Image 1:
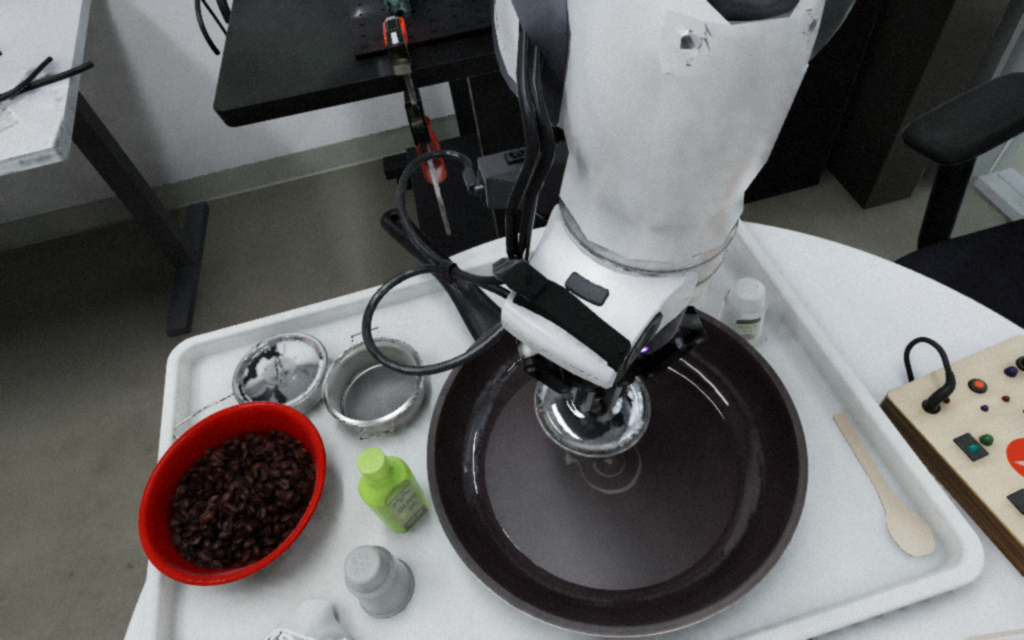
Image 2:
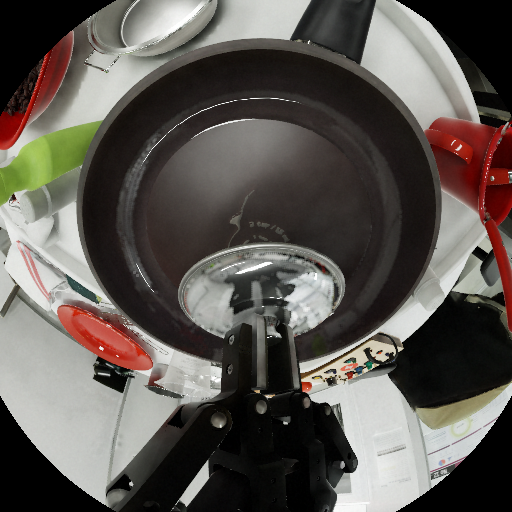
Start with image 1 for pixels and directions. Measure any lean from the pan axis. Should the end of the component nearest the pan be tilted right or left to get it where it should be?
right
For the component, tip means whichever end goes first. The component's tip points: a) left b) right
a
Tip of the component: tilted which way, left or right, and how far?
7° to the left
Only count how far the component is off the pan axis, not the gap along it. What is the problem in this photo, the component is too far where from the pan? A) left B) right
A
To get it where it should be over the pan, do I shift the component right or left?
right
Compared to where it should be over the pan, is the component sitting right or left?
left
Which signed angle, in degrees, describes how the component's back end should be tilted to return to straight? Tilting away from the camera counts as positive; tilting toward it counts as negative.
+2°
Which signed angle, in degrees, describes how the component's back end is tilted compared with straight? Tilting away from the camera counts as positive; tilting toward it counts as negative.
-2°
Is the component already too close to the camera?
No
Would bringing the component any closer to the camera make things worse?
No
